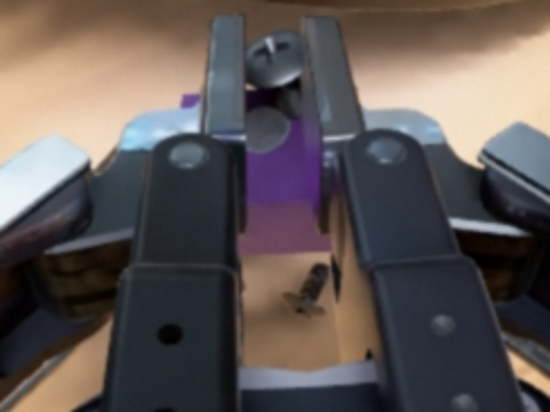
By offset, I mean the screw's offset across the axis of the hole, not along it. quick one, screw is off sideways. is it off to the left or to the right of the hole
to the right
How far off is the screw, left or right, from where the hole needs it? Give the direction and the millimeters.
8 mm right
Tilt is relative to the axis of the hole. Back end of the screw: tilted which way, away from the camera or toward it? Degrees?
Away from the camera, 7°
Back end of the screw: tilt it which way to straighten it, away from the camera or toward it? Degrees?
Toward the camera, 7°
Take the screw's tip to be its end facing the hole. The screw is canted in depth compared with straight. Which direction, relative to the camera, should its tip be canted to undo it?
Away from the camera
